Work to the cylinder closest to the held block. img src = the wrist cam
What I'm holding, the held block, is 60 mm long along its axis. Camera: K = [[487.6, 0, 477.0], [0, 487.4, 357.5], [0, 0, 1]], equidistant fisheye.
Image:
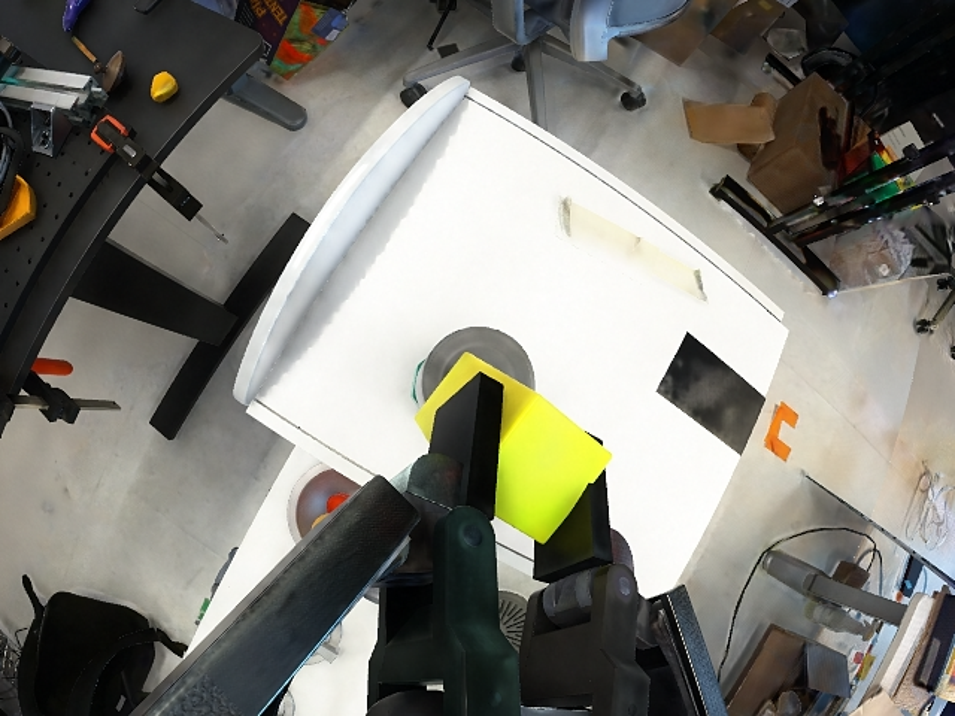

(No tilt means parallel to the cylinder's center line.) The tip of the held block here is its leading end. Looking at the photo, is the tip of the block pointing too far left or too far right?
It's pointing too far left.

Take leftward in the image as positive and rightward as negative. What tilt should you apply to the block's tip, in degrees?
-8°

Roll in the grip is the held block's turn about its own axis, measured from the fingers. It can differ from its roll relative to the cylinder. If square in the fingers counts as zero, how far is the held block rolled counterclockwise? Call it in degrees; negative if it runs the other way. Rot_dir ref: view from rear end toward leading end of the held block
-9

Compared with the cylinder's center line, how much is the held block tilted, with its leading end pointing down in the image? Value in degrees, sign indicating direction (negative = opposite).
-15

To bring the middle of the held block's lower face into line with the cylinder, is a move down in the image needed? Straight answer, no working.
No

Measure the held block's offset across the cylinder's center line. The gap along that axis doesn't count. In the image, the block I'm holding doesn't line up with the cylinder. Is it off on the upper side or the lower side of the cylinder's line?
lower
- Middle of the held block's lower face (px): [470, 407]
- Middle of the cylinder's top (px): [477, 385]
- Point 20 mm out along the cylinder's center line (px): [487, 383]
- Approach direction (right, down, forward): [-0.16, 0.08, 0.98]

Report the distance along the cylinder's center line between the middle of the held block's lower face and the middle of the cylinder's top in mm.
Can't tell exactly when looking along the axis: probably 5 to 24 mm. A side view would help.
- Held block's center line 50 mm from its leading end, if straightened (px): [500, 411]
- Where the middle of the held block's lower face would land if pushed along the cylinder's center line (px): [466, 407]
